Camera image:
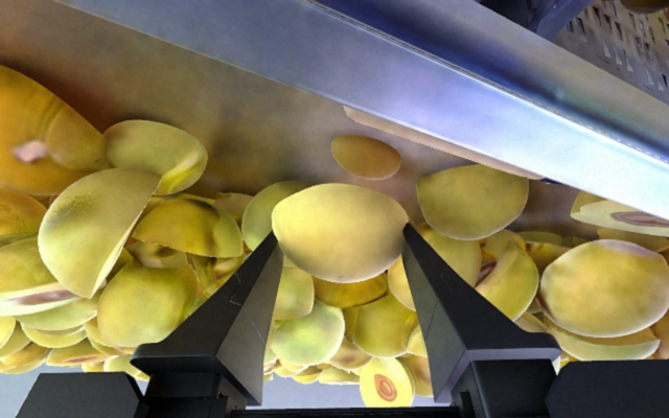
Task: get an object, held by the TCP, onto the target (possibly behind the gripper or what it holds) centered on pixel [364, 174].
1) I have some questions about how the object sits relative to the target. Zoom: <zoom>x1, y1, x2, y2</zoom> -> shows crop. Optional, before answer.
<zoom>220, 90, 420, 290</zoom>
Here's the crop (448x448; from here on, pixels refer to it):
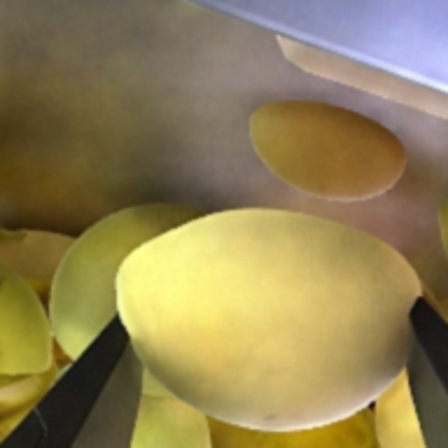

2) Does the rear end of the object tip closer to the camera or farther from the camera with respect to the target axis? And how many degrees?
12.7 degrees closer

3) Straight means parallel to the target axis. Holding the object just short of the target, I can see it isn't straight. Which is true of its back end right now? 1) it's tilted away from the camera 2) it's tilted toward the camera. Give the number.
2

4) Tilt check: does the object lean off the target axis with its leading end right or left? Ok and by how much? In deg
7.5 degrees left

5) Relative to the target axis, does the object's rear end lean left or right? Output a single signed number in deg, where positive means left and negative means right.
-7.5

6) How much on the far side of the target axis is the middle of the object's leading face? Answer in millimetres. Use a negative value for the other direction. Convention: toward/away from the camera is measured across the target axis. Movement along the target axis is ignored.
+3

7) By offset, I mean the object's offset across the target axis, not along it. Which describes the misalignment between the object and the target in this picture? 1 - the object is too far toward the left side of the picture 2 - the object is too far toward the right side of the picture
1

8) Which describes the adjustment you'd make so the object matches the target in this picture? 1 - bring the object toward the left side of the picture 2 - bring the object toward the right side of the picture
2
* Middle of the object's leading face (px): [271, 298]
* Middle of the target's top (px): [324, 189]
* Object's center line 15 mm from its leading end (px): [274, 357]
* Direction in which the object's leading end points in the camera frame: [-0.04, -0.82, 0.57]
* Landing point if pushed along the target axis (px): [281, 193]
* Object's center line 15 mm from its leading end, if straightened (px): [265, 362]
